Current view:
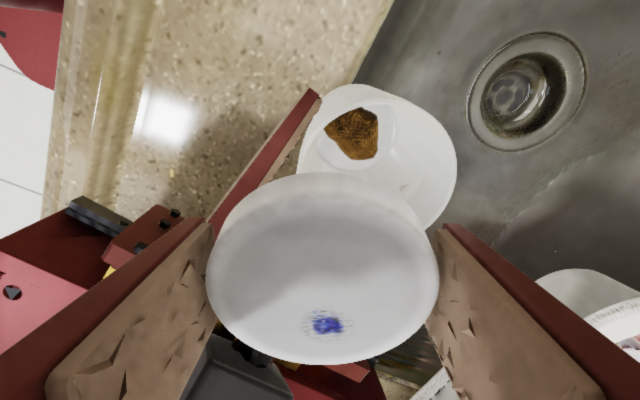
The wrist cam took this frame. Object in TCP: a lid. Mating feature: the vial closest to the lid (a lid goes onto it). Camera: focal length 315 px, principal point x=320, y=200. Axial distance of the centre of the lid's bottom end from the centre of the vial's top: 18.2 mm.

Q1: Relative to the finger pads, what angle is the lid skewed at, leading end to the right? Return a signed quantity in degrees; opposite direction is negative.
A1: 0
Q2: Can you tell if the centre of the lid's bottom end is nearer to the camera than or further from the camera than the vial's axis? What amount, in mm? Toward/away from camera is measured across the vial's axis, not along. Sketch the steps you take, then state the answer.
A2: Leading end at x=322, y=264, vial at x=376, y=183
Gap along the axis ≈ 18.2 mm
Pushed straight on, it lands at x=321, y=220
Its miss has a component of 27.7 px further from the camera
Scale that way ≈ 3.5 px/mm
Offset = 27.7 / 3.5 = 7.9 mm
Answer: 7.9 mm further
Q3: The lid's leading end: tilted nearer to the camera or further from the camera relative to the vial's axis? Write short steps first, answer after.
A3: If it were straight, the lid would be seen about 38° from end-on
It's seen about 42° from end-on
Its tail end leans 42 - 38 = 4° further from the camera, so its leading end points nearer to the camera
Answer: nearer
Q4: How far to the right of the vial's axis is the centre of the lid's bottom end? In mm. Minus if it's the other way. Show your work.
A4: Leading end at x=322, y=264, vial at x=376, y=183
Gap along the axis ≈ 18.2 mm
Pushed straight on, it lands at x=321, y=220
Its miss has a component of 60.4 px to the left
Scale that way ≈ 3.96 px/mm
Offset = 60.4 / 3.96 = 15.3 mm
Answer: -15.3
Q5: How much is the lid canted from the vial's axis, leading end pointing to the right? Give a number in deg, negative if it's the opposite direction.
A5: 1
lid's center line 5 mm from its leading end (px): x=322, y=282
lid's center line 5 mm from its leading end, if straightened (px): x=322, y=281
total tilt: 4 degrees
